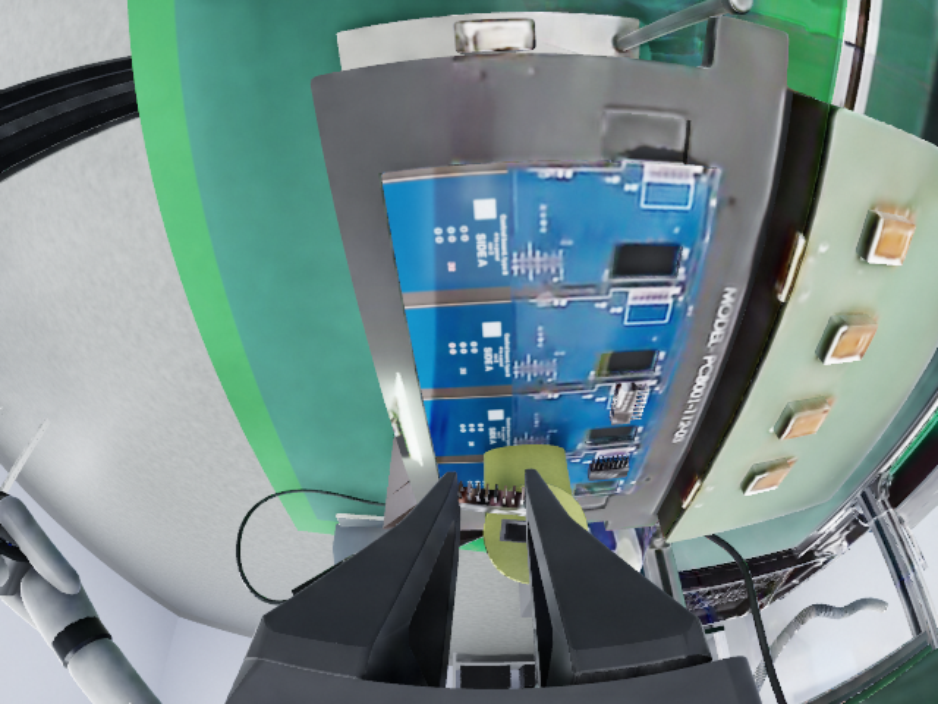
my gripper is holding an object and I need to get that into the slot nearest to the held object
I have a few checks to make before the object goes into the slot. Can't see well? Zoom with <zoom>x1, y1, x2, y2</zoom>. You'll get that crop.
<zoom>390, 390, 640, 640</zoom>
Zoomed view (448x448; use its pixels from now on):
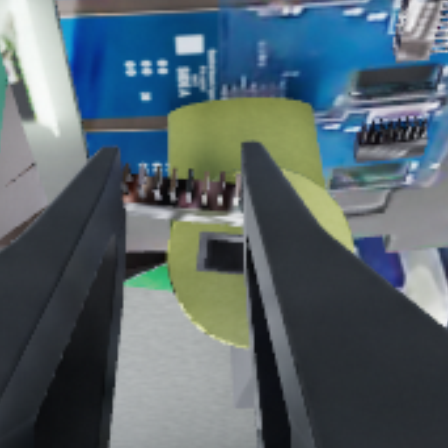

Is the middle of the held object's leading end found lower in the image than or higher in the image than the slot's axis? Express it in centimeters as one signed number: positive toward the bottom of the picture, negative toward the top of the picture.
-0.64

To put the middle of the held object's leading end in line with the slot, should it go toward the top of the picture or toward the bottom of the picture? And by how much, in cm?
0.64 cm down

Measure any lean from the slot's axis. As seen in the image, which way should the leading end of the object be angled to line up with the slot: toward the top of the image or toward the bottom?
top

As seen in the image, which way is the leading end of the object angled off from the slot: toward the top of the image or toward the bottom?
bottom

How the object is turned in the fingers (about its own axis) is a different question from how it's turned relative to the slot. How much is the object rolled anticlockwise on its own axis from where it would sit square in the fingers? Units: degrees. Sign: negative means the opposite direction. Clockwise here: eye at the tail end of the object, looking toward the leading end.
-7

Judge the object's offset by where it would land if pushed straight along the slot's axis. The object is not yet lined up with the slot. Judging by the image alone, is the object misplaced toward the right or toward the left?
Toward the left

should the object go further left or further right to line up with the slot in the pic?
further right

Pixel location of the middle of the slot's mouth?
(261, 256)

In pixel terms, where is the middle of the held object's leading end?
(184, 207)

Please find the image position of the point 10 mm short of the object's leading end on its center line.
(181, 190)

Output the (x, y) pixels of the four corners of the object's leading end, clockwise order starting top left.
(127, 187), (245, 198), (242, 226), (123, 214)

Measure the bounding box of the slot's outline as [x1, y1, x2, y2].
[204, 234, 318, 277]

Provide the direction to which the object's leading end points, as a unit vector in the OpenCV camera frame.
[0.09, 0.59, 0.80]

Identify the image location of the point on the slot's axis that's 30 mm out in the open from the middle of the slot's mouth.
(277, 238)

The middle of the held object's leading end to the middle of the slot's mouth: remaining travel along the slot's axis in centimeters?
Can't tell exactly from nearly end-on: roughly 1.60 to 3.30 cm. A look from the side would help.

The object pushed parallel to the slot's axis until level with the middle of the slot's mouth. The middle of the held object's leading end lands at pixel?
(185, 228)
